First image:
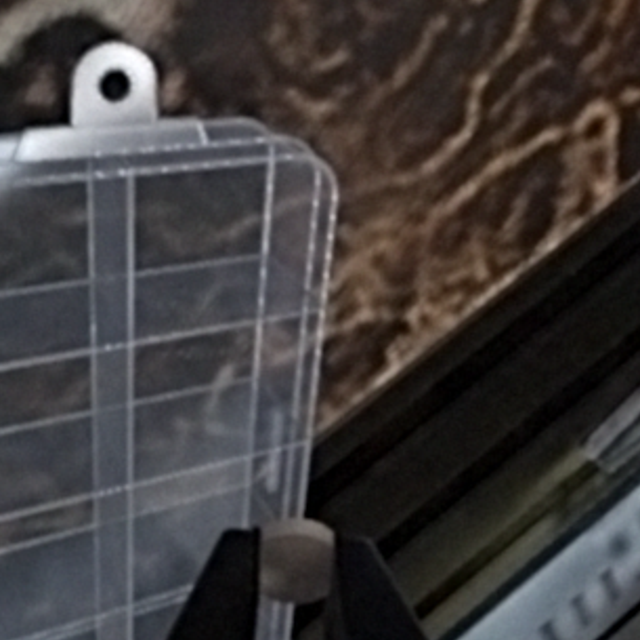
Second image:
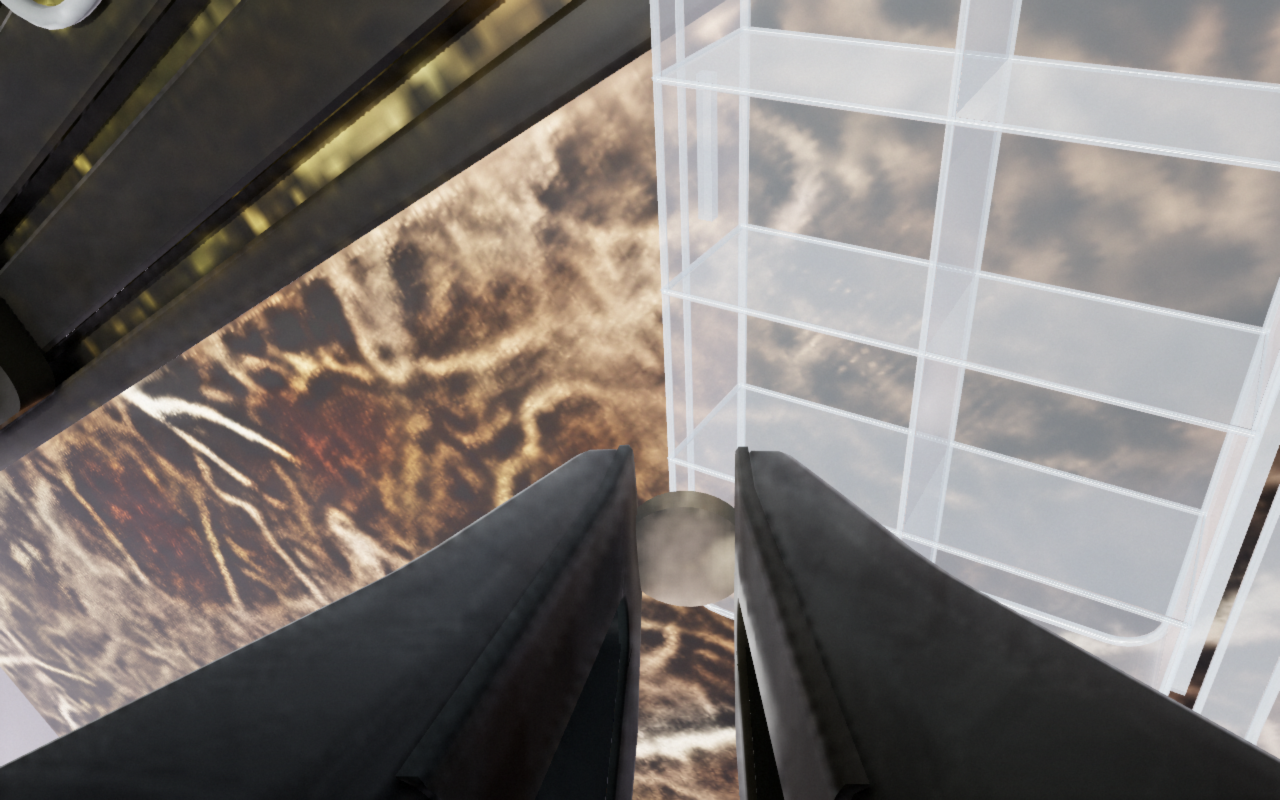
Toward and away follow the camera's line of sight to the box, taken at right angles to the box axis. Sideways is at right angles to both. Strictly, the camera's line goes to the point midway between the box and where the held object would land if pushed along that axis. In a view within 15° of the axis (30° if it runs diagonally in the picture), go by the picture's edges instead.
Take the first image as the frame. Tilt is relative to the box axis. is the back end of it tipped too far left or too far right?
left
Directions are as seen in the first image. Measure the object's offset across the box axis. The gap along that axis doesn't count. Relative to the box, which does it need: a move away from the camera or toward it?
away
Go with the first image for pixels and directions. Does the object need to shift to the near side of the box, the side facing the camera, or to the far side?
far
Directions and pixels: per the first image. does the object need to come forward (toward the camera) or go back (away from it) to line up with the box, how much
back, 20 mm
